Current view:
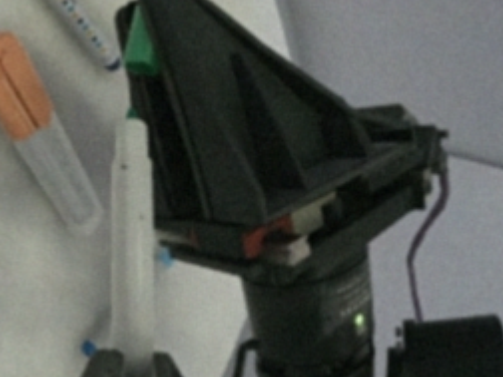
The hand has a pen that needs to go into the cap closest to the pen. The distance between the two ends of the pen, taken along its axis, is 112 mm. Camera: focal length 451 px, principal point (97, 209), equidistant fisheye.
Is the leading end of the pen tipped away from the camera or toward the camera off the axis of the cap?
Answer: away

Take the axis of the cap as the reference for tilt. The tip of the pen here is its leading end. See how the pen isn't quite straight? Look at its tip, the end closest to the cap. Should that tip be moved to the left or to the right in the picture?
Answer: Right

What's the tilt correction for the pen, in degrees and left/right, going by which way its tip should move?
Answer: 13° right

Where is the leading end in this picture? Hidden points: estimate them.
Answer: (131, 107)

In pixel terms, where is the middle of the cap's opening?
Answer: (139, 67)

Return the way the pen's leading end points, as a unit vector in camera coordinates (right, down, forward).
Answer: [0.01, -0.96, 0.28]

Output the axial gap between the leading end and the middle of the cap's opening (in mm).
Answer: 13.6 mm

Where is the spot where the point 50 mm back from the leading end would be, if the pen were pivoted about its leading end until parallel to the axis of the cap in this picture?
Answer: (93, 260)

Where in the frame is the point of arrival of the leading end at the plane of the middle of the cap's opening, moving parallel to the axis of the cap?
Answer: (140, 69)
